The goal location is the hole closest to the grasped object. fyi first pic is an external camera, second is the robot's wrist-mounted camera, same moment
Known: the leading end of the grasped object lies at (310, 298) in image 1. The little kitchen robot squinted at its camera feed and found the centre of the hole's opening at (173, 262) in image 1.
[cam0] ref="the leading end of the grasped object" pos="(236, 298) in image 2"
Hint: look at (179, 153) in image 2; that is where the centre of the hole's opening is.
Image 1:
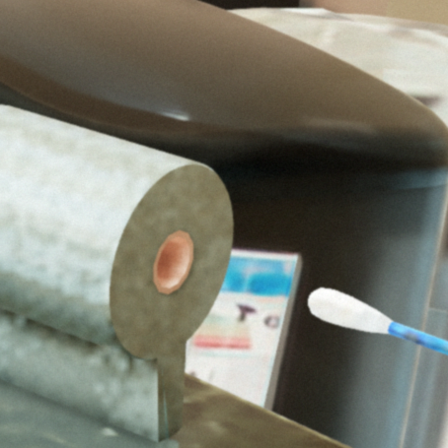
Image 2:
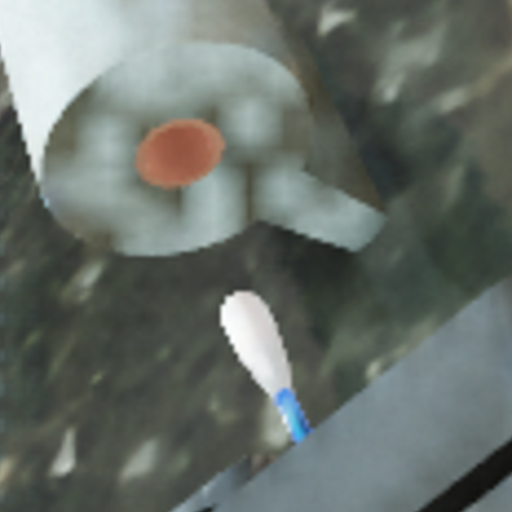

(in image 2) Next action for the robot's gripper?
Tilt the grasped object's back end 4° to the left, pivoting on its leading end. Move the grasped object 2 mm further from the camera. Then slide it straight in.
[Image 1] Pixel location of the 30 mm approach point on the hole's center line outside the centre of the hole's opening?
(307, 307)
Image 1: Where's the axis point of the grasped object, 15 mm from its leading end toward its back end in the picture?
(383, 324)
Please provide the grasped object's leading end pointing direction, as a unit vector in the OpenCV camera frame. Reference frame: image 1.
[-0.82, -0.29, 0.49]
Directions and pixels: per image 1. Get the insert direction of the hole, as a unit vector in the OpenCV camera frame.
[-0.79, -0.25, 0.55]
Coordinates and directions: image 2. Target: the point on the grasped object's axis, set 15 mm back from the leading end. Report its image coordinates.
(278, 385)
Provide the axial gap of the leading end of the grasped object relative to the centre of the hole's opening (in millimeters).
30
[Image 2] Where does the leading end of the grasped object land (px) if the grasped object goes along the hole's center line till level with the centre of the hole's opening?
(178, 144)
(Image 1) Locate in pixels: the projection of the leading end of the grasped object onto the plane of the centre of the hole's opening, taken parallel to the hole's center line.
(177, 254)
